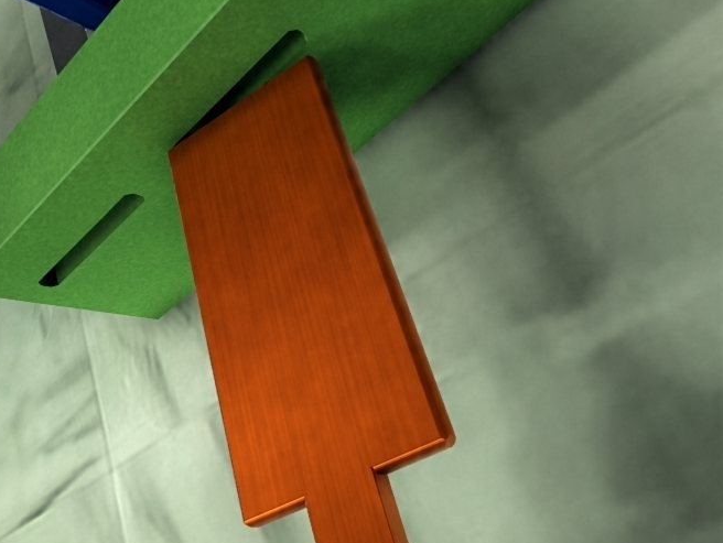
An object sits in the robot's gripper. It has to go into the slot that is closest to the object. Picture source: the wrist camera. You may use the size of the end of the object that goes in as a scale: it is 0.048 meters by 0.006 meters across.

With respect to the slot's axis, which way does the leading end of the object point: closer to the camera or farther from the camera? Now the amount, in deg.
farther, 1°
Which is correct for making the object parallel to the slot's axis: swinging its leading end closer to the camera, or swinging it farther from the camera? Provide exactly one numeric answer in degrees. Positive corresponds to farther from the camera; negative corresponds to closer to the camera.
-1
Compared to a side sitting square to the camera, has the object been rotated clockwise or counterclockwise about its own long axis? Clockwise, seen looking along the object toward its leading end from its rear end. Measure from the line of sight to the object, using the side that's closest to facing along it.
counterclockwise
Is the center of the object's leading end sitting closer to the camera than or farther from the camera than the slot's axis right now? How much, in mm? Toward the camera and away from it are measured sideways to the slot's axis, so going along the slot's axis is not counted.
0.0 mm
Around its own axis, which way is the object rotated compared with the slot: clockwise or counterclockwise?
clockwise
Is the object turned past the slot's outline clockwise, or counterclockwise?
clockwise
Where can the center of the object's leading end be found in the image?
[239, 106]
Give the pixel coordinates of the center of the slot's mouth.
[237, 97]
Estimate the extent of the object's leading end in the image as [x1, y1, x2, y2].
[163, 49, 320, 158]
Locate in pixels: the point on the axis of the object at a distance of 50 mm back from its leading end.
[284, 269]
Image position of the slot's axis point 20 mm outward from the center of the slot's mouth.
[260, 154]
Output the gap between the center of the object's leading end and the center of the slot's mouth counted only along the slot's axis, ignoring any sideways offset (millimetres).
3.4 mm
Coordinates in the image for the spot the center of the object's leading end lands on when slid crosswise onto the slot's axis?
[240, 106]
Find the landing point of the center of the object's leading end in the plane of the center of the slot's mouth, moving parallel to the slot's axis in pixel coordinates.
[235, 97]
